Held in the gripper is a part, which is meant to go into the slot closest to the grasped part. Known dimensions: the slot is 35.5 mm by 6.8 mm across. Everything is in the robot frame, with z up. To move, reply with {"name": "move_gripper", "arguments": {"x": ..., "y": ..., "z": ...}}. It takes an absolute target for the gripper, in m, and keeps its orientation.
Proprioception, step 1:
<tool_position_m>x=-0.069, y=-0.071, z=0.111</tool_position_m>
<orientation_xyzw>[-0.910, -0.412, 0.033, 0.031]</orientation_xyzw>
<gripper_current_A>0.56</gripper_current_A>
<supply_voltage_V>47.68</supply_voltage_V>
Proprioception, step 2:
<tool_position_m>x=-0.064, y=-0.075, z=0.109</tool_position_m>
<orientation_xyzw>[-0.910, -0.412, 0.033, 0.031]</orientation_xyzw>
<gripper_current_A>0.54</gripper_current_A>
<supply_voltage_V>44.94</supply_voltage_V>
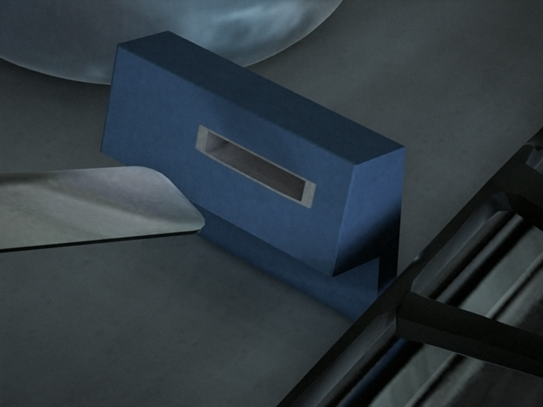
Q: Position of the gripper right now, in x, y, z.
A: x=-0.064, y=-0.075, z=0.109
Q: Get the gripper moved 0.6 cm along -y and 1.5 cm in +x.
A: {"name": "move_gripper", "arguments": {"x": -0.049, "y": -0.081, "z": 0.109}}
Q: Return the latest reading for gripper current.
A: 0.54 A
